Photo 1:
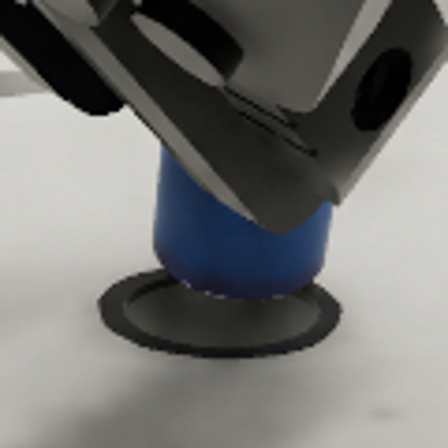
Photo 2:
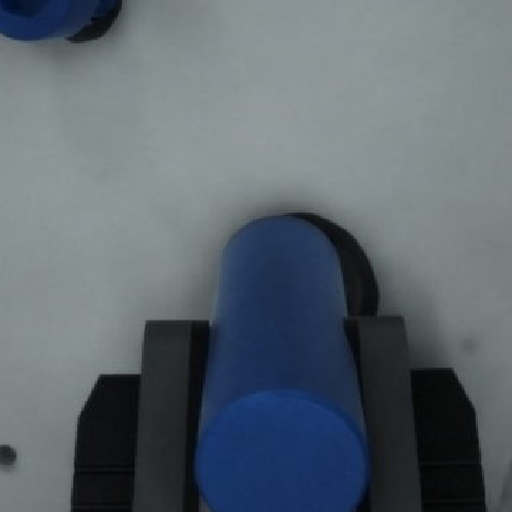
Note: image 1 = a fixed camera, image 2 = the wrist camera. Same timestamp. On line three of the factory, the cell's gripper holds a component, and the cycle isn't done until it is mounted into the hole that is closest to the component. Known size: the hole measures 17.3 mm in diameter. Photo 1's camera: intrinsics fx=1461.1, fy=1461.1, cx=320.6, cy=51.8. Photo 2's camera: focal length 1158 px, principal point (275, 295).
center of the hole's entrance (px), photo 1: (222, 307)
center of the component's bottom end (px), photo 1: (238, 249)
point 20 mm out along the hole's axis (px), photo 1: (230, 91)
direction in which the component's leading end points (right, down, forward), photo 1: [-0.13, 0.88, 0.46]
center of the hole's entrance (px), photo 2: (298, 291)
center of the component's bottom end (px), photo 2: (279, 272)
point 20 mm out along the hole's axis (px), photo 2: (261, 330)
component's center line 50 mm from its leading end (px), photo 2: (279, 469)
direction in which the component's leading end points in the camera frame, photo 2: [0.00, -0.38, 0.93]
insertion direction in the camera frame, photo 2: [0.24, -0.24, 0.94]
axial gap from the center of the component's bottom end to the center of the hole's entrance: 4.2 mm
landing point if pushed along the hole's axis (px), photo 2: (286, 265)
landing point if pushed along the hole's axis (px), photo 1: (237, 292)

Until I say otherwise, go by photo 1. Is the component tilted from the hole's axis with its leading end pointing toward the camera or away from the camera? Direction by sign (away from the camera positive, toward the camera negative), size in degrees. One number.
15

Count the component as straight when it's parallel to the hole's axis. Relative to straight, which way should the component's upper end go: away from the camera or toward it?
Its upper end should go away from the camera.

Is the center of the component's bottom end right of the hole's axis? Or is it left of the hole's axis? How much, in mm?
right, 1.3 mm

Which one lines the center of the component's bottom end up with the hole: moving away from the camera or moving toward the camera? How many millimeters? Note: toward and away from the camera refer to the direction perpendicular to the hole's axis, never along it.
toward, 3.6 mm

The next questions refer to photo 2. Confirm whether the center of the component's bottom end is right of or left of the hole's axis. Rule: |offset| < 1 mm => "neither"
left
